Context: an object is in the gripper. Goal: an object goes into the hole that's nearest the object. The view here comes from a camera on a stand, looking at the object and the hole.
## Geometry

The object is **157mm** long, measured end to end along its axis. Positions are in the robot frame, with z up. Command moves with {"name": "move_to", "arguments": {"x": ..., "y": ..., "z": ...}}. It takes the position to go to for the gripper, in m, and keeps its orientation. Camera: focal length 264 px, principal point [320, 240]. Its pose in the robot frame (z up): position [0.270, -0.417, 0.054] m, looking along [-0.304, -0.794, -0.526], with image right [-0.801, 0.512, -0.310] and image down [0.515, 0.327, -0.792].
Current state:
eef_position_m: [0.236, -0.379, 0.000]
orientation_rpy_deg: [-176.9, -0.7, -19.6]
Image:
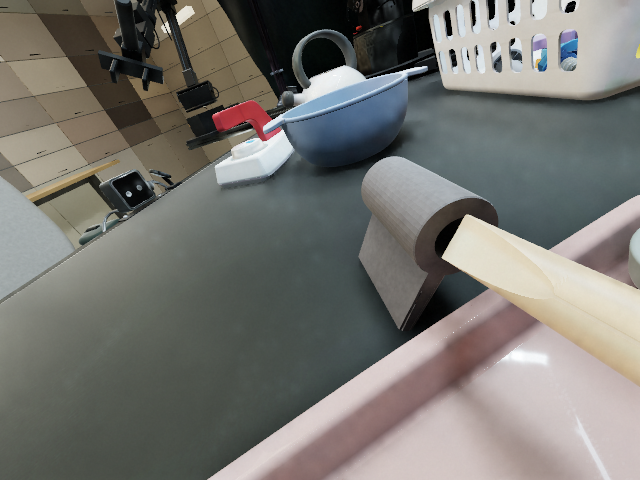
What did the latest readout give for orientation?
[-176.9, -0.7, -19.6]
